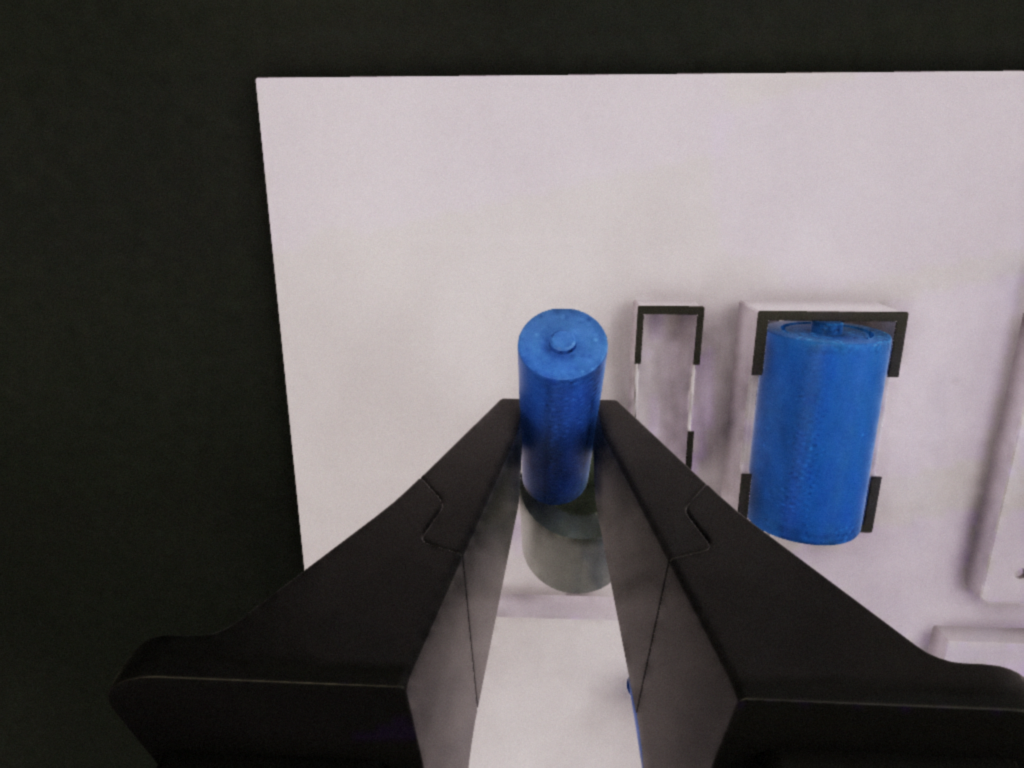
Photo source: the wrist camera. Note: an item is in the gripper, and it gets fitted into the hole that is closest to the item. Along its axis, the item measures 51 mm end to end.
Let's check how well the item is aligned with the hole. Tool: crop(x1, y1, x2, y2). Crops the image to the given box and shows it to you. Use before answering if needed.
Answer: crop(440, 290, 750, 600)
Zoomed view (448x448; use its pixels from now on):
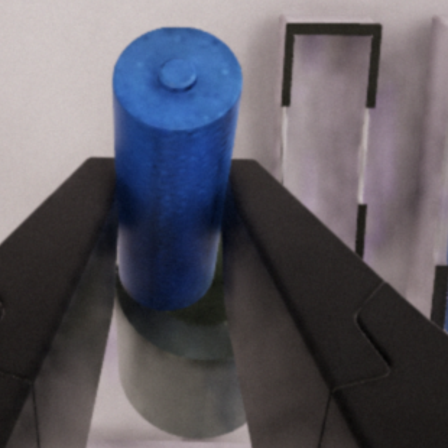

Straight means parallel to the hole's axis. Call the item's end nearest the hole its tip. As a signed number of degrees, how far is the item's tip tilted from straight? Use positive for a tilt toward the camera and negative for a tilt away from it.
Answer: -6.4°

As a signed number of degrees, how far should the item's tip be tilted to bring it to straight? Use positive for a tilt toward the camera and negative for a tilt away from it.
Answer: +6.4°

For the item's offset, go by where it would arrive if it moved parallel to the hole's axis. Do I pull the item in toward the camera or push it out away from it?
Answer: Push it out away from the camera, 0.8 mm.

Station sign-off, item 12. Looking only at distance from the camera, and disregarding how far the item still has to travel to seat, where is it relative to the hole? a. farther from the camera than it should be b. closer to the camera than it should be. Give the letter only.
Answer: b

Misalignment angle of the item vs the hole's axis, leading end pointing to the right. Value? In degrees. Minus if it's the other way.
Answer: -0.6
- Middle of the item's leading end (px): [166, 268]
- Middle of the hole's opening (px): [202, 280]
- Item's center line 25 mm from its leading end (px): [169, 187]
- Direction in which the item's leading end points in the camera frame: [0.03, 0.55, 0.84]
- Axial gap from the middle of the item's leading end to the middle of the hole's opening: 4.1 mm
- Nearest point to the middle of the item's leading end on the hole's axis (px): [203, 266]
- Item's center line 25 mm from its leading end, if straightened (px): [168, 170]
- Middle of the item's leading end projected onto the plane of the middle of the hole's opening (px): [165, 282]
